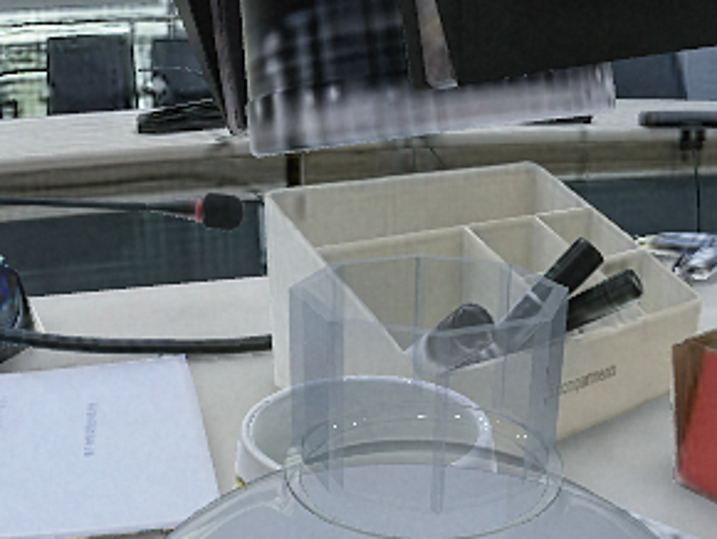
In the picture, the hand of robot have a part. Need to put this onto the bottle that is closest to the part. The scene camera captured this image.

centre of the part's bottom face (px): (434, 133)
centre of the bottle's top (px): (431, 287)
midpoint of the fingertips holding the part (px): (451, 89)
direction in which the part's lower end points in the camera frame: [0.13, 0.98, 0.13]
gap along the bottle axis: 14.7 mm
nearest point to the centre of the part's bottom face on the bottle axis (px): (434, 130)
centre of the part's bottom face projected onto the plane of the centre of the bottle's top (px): (431, 294)
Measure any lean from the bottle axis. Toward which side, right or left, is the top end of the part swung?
left
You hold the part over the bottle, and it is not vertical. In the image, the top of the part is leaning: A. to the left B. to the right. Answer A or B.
A
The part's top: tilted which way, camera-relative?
Away from the camera.
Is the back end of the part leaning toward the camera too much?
No
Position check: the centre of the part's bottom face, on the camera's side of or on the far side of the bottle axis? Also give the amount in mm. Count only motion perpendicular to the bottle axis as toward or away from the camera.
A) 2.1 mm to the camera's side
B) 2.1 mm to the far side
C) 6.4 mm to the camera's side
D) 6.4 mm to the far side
A
